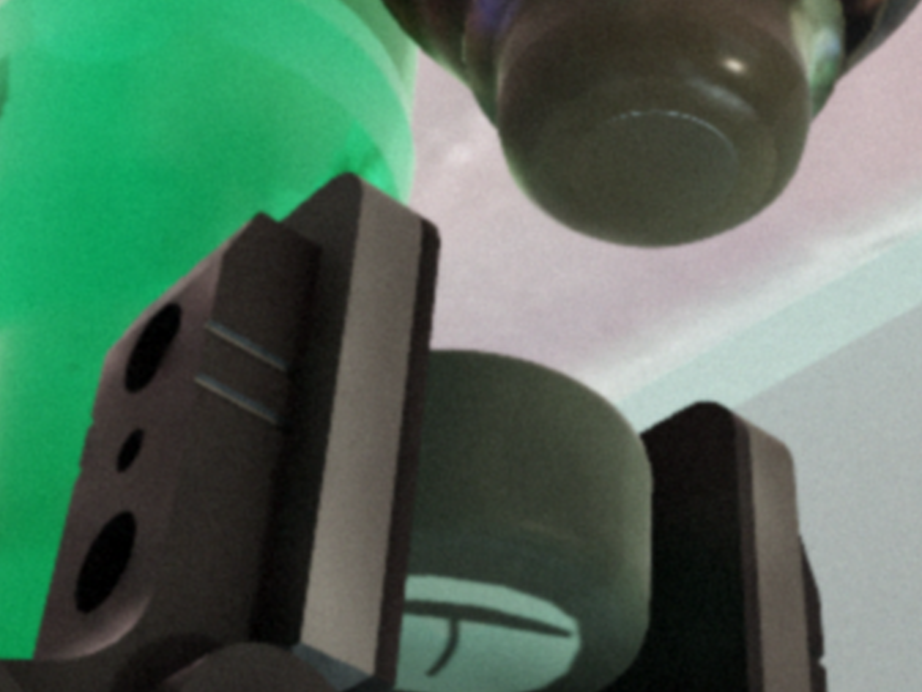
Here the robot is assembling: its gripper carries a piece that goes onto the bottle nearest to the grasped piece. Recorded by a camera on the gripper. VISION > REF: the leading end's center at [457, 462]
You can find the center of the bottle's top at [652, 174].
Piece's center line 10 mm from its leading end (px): [450, 576]
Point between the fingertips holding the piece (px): [491, 434]
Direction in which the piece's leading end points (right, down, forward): [0.06, -0.81, 0.59]
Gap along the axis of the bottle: 27.6 mm
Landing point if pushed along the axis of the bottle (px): [478, 193]

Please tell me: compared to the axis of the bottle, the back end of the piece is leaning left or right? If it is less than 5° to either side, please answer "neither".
neither

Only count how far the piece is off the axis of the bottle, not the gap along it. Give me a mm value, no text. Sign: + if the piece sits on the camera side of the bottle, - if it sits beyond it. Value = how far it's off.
-2.8

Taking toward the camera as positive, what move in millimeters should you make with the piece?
2.8 mm

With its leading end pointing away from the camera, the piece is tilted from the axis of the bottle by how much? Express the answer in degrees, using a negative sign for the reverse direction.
+0.1
